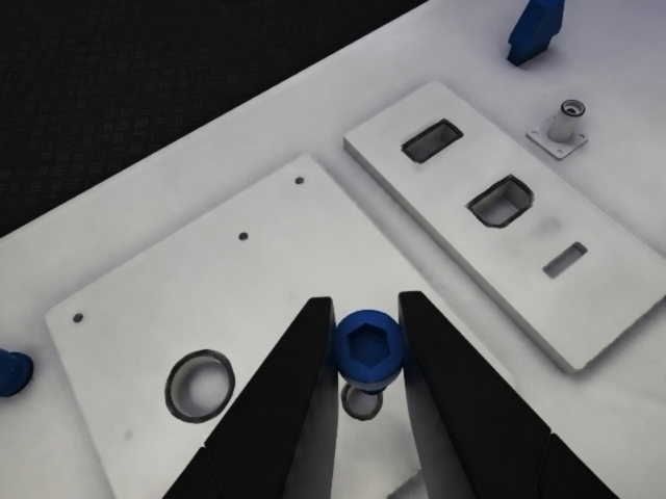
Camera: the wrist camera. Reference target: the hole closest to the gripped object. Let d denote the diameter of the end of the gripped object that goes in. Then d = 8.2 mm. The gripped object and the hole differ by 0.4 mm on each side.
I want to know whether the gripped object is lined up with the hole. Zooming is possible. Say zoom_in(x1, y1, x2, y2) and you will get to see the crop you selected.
zoom_in(320, 320, 430, 430)
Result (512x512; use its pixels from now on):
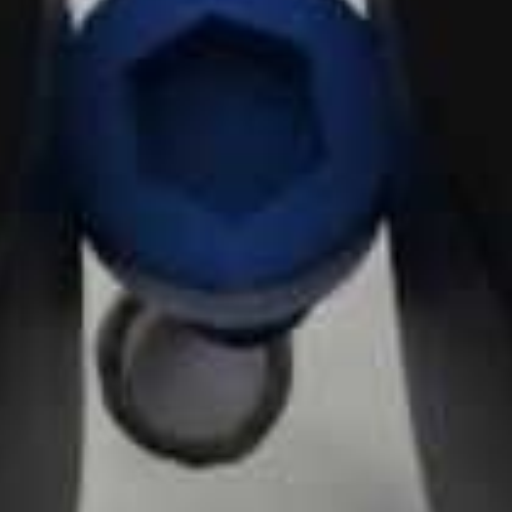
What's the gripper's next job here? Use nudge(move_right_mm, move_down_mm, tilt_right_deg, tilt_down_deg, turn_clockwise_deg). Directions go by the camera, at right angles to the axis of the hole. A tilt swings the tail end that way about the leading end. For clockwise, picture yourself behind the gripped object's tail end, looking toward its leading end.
nudge(-2.8, 0.2, 1, 0, 0)
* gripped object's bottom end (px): [239, 261]
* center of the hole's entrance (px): [193, 359]
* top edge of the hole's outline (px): [191, 285]
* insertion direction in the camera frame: [0.08, 0.45, 0.89]
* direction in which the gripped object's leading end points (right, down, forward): [0.10, 0.46, 0.88]
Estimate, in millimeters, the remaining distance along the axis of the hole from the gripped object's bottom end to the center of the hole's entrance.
Unclear when looking along the axis: roughly 26 to 41 mm. A side view would settle it.
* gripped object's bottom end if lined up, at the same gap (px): [182, 266]
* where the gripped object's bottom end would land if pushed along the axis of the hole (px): [237, 355]
